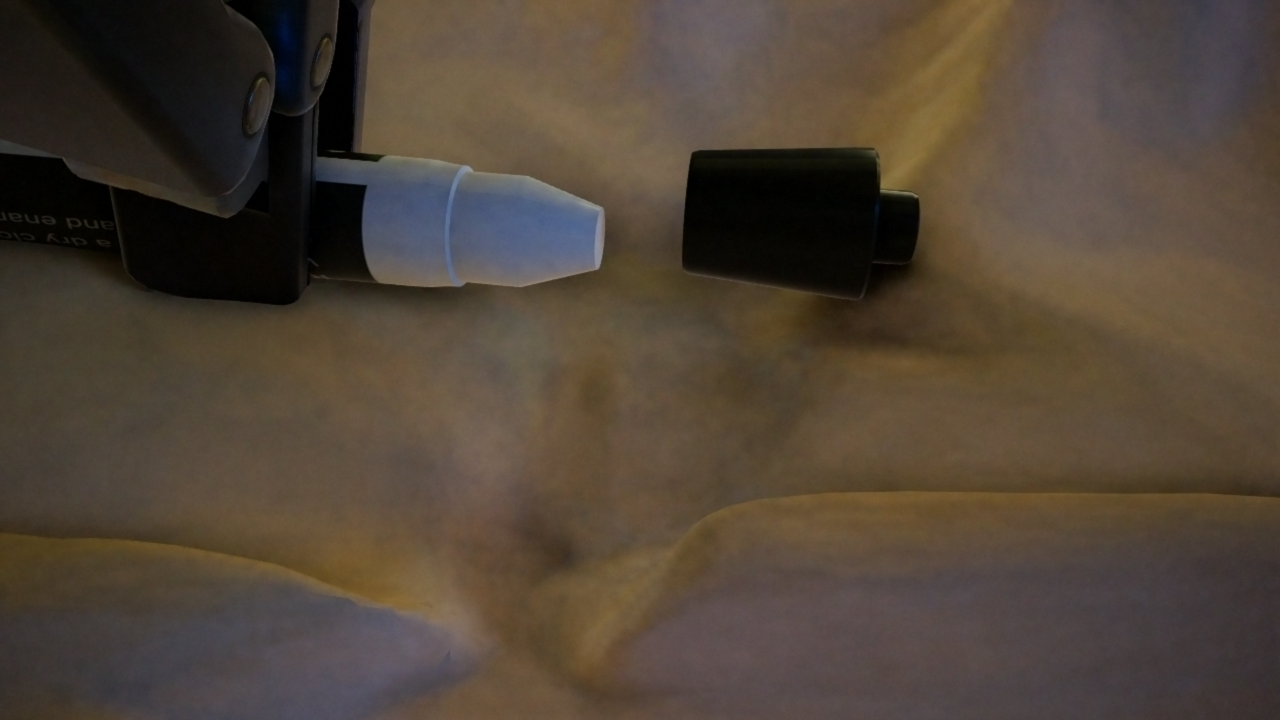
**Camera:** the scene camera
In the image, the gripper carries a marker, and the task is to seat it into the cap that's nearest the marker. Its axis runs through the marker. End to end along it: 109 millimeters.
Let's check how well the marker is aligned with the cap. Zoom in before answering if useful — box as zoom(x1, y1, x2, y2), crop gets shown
zoom(170, 0, 770, 600)
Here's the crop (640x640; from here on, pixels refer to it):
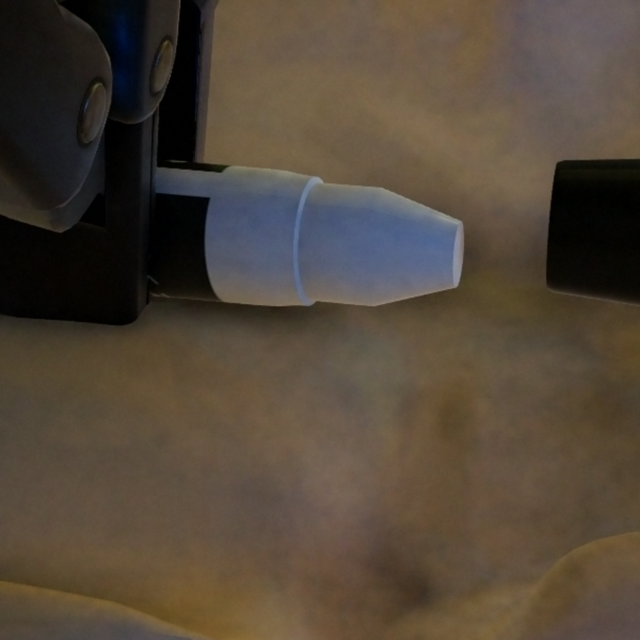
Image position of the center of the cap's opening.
(552, 226)
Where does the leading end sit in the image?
(458, 254)
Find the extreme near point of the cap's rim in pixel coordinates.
(548, 224)
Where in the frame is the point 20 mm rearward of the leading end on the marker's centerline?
(298, 240)
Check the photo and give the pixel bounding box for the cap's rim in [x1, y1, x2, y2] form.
[546, 165, 558, 286]
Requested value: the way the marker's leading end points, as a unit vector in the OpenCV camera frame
[0.99, 0.10, -0.10]
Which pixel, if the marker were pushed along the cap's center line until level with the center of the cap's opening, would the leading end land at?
(548, 261)
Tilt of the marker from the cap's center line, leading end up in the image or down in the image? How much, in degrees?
1 degree down
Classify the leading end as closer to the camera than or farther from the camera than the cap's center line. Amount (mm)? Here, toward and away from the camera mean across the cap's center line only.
2.4 mm closer
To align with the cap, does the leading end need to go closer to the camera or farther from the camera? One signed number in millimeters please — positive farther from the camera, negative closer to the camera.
2.4
